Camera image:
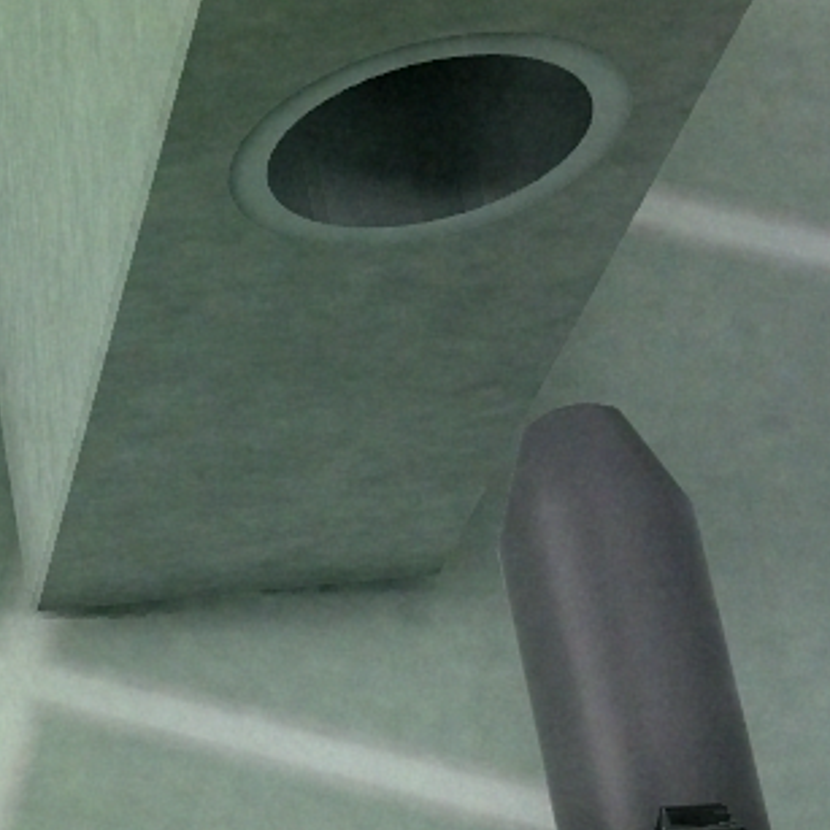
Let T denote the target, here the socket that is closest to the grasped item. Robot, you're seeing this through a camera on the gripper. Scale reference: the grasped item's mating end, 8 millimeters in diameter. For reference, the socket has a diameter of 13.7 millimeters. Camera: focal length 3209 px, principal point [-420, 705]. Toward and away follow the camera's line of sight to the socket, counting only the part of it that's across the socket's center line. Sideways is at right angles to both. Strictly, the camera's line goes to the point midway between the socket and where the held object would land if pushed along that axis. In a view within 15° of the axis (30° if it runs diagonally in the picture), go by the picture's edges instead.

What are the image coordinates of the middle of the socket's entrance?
[428, 145]
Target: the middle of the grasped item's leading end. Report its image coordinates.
[570, 421]
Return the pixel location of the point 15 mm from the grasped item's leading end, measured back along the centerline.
[645, 755]
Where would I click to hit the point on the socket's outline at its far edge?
[446, 218]
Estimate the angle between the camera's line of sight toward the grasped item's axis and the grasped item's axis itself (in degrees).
67°
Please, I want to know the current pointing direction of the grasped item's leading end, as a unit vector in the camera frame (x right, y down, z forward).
[-0.09, -0.93, 0.36]
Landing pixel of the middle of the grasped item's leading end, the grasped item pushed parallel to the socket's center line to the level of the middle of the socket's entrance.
[511, 163]
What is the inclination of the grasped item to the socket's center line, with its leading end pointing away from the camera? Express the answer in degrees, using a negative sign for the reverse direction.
-1
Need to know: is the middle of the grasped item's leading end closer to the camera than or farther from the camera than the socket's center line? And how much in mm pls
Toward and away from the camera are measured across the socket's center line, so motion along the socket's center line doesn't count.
Farther, 3.4 mm
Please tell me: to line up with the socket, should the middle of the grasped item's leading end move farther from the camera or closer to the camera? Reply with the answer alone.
Closer
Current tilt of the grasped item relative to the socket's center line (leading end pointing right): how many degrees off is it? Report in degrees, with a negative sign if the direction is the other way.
0
